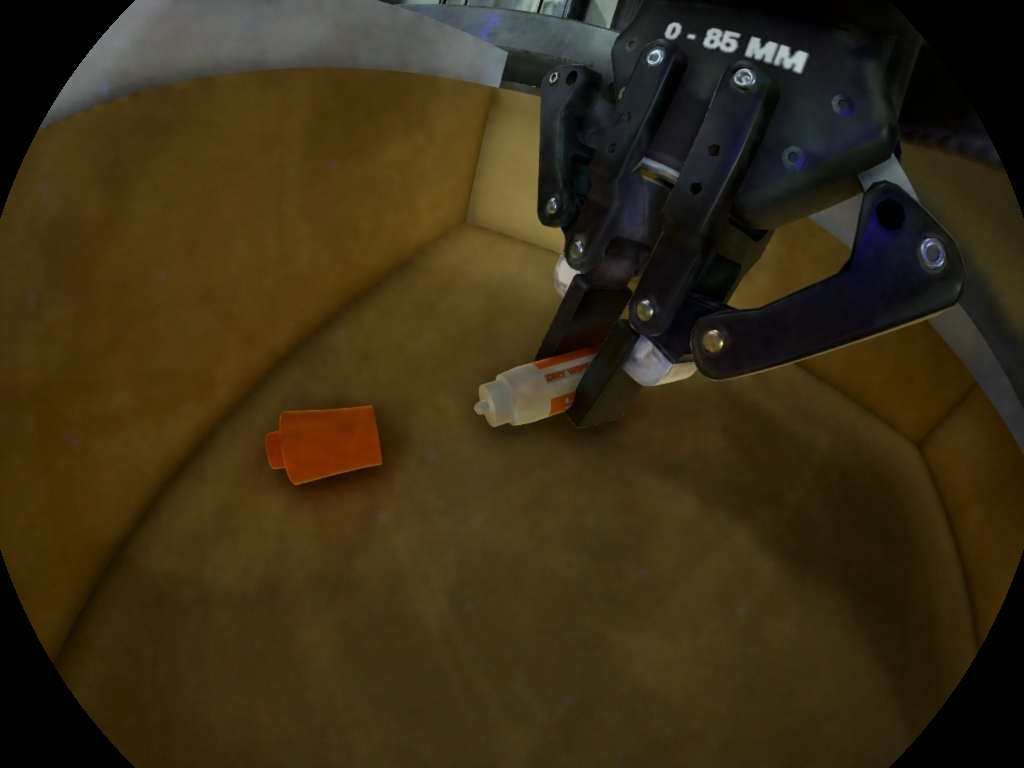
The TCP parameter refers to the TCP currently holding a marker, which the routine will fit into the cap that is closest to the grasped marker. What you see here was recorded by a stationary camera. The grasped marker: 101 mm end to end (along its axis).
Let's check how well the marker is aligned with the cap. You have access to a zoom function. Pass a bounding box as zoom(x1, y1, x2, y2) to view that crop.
zoom(360, 280, 640, 560)
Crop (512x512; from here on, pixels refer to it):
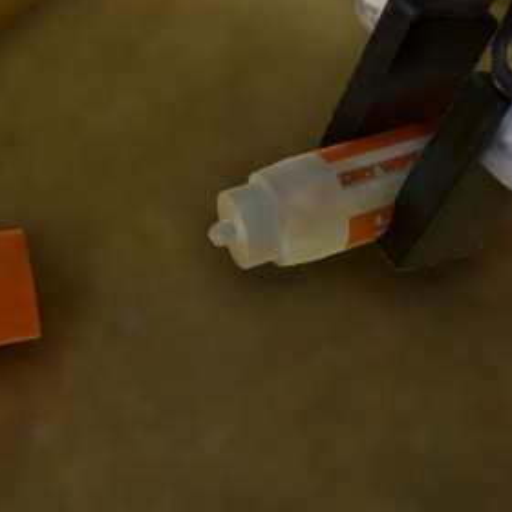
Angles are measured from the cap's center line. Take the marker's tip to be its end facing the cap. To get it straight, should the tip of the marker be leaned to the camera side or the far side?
Lean it 4.9° to the camera side.
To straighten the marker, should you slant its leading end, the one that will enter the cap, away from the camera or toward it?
toward
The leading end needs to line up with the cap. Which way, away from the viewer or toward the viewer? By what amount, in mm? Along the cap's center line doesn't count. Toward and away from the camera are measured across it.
Unclear from this view: probably between 4.0 mm toward and 12.0 mm away. A closer look or another angle would help.
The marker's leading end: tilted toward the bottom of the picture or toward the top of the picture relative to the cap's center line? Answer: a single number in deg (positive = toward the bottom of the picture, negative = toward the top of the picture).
7.2
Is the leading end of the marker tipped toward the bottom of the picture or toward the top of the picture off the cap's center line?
down
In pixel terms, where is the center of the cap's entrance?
(29, 283)
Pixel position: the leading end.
(209, 237)
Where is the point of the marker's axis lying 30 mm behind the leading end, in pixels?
(373, 187)
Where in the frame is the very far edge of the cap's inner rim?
(26, 283)
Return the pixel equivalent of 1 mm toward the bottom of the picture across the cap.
7.1
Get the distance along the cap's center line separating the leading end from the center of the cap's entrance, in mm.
28.5 mm
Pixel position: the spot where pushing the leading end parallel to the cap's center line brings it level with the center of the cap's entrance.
(26, 266)
